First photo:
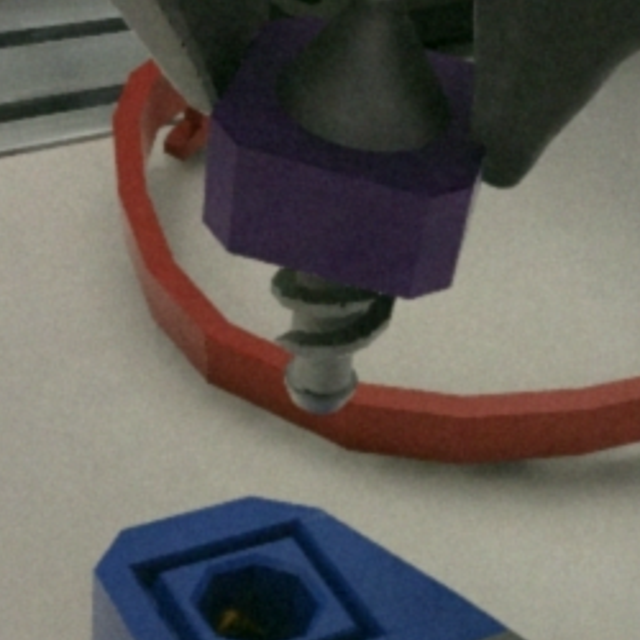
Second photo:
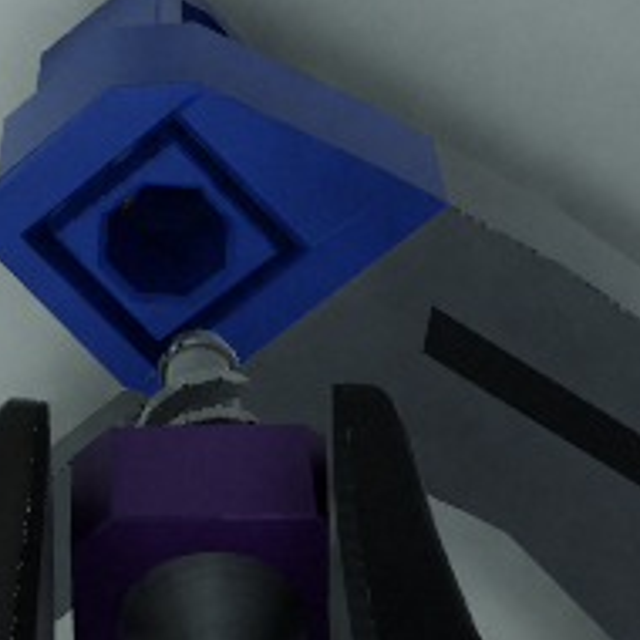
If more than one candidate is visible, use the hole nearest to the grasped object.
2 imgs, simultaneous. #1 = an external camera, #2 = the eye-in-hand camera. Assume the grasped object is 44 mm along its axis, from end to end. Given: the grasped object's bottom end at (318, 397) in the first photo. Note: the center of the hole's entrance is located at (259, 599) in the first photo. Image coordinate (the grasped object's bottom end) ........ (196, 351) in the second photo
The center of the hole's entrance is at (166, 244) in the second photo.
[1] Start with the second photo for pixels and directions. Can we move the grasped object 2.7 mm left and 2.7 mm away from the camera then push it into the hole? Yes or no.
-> No. Swing the grasped object's tail end 7° towards the camera, pivoting on its leading end. Then make that move, and guide it straight in.
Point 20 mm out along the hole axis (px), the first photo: (277, 455)
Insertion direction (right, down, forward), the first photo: [-0.24, 0.77, 0.59]
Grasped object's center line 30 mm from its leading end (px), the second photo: (210, 586)
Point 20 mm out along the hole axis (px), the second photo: (166, 344)
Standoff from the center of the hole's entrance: 26.1 mm
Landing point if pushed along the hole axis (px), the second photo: (194, 219)
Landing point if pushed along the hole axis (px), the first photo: (290, 588)
